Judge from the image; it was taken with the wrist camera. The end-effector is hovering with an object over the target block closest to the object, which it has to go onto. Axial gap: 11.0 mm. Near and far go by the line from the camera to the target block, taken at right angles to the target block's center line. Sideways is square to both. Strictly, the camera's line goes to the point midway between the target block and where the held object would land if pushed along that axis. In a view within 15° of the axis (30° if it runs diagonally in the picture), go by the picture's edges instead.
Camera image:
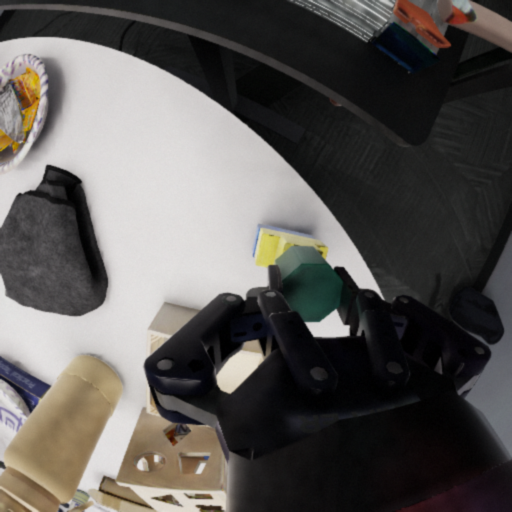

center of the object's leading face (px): [299, 271]
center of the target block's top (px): [299, 265]
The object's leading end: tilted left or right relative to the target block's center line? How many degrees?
1° right
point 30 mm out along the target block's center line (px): [308, 280]
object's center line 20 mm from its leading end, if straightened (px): [305, 281]
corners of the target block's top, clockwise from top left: [285, 242], [324, 251], [312, 287], [274, 279]
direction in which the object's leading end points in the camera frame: [-0.01, -0.28, 0.96]
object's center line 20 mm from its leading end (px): [304, 281]
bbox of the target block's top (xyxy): [274, 242, 324, 287]
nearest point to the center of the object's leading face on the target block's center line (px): [302, 270]
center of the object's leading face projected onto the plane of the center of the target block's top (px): [297, 266]
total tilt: 1°
